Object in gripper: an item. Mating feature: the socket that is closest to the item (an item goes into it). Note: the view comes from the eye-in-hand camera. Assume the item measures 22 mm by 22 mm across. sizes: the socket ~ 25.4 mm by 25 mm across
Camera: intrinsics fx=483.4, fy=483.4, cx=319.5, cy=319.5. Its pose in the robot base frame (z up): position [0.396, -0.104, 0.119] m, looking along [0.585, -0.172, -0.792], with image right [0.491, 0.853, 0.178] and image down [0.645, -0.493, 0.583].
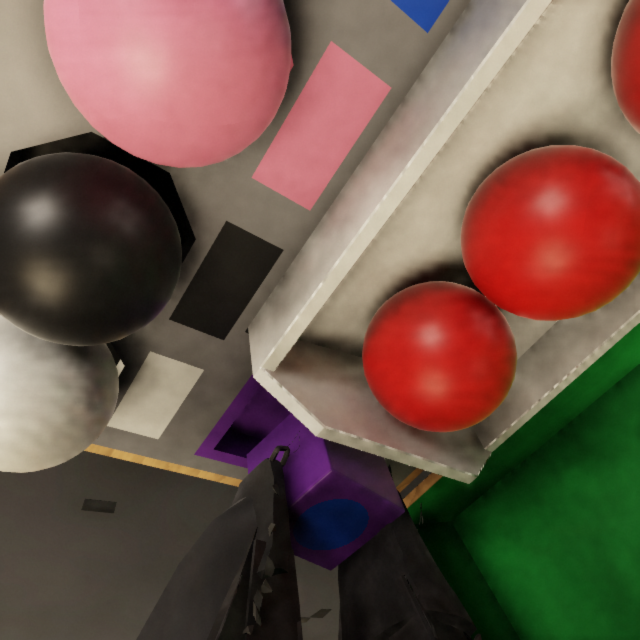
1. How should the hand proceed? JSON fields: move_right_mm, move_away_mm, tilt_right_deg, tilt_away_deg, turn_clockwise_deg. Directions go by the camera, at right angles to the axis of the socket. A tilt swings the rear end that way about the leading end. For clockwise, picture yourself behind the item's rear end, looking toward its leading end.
{"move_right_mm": -6.4, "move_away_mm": 2.5, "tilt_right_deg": -1, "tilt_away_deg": 6, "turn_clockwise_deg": -11}
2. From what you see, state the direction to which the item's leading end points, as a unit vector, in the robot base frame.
[0.08, -0.06, -0.99]
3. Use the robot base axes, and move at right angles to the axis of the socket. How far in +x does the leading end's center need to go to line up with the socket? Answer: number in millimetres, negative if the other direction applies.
-0.4
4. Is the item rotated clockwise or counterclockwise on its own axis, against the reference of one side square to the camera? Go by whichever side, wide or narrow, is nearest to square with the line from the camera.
counterclockwise
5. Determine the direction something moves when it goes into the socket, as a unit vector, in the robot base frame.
[0.00, 0.00, -1.00]
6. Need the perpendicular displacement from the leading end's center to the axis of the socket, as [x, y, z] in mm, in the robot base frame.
[-0.4, -6.9, 0.0]
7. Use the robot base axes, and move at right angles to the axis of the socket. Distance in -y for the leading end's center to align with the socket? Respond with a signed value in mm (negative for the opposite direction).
+6.9
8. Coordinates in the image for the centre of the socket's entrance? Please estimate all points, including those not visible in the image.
[282, 430]
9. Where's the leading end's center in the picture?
[311, 444]
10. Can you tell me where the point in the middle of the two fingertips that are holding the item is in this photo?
[332, 473]
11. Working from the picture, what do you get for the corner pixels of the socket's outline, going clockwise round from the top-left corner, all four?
[264, 380], [351, 413], [296, 472], [211, 448]
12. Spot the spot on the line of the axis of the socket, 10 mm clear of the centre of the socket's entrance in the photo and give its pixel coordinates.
[287, 463]
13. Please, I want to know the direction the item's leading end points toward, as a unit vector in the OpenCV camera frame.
[-0.19, -0.50, 0.85]
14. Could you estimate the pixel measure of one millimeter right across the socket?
4.0
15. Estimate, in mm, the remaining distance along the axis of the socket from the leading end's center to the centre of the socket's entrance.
8.1 mm
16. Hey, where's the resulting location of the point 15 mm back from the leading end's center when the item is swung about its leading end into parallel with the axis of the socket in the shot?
[323, 501]
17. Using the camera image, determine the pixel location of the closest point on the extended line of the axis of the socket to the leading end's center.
[286, 457]
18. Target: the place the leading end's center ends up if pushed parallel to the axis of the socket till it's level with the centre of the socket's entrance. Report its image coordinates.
[306, 418]
